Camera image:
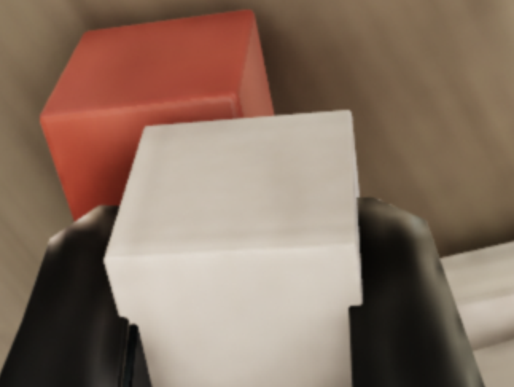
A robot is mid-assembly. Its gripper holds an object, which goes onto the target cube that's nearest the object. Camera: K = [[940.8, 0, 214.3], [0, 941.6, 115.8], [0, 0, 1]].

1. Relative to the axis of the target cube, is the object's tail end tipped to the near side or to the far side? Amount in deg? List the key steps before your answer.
If it were straight, the object would be seen about 37° from end-on
It's seen about 37° from end-on
Its tail end leans 37 - 37 = 0°
Final answer: 0°
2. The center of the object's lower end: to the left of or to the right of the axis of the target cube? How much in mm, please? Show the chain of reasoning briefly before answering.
Leading end at (259, 201), target cube at (157, 189)
Gap along the axis ≈ 0.6 mm
Pushed straight on, it lands at (259, 198)
Its miss has a component of 101.9 px right
Scale that way ≈ 6.91 px/mm
Offset = 101.9 / 6.91 = 14.7 mm
Final answer: Right, 14.7 mm
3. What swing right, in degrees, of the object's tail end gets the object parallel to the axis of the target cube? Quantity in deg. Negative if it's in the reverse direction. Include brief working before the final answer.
Leading end at (259, 201)
20 mm back along its center line: (249, 296)
If it were straight, that would be at (246, 295)
The difference has a component of 3.0 px right
At about 7.98 px/mm, that's 3.0 / 7.98 = 0.4 mm
Its tail end leans asin(0.4 / 20) = 1° that way, so its leading end points left
Final answer: -1
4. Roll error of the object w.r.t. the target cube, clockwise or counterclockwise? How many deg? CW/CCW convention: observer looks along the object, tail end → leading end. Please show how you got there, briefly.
Across its leading end, its midline runs from (162, 207) to (359, 194)
Matched to the target cube, that would run from (163, 210) to (359, 190)
So it's rolled about 3° clockwise
Final answer: Clockwise, 3°
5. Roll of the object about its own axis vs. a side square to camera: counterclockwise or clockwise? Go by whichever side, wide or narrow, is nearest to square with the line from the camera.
Counterclockwise
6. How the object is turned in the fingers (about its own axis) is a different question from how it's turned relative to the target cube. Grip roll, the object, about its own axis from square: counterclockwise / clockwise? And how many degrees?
Counterclockwise, 1°
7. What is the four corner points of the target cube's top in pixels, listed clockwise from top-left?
(34, 116), (237, 92), (272, 257), (88, 272)
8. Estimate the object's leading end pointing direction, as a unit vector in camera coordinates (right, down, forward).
[0.10, -0.52, 0.85]
